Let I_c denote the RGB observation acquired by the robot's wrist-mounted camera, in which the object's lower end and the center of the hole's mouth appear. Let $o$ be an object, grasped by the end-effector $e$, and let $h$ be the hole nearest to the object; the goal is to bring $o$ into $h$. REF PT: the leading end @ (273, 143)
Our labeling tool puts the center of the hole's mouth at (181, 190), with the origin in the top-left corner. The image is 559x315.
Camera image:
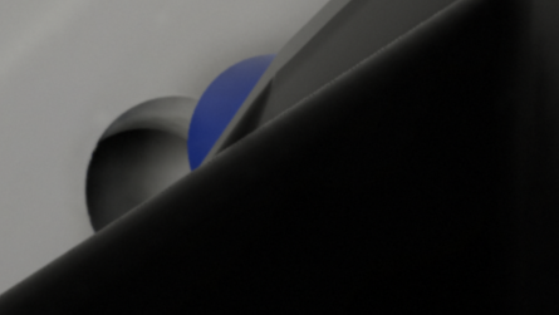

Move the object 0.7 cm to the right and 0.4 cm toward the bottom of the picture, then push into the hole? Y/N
No. That move goes the wrong way. Swing the object's back end 14° toward the top of the picture, pivoting on its leading end. Shift the object 0.7 cm to the left and 0.4 cm toward the bottom of the picture. Then push it straight in.
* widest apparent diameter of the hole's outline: 193 px
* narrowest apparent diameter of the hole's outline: 182 px
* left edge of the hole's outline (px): (86, 184)
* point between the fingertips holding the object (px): (439, 80)
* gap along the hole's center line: 0.5 cm
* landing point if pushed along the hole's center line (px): (257, 154)
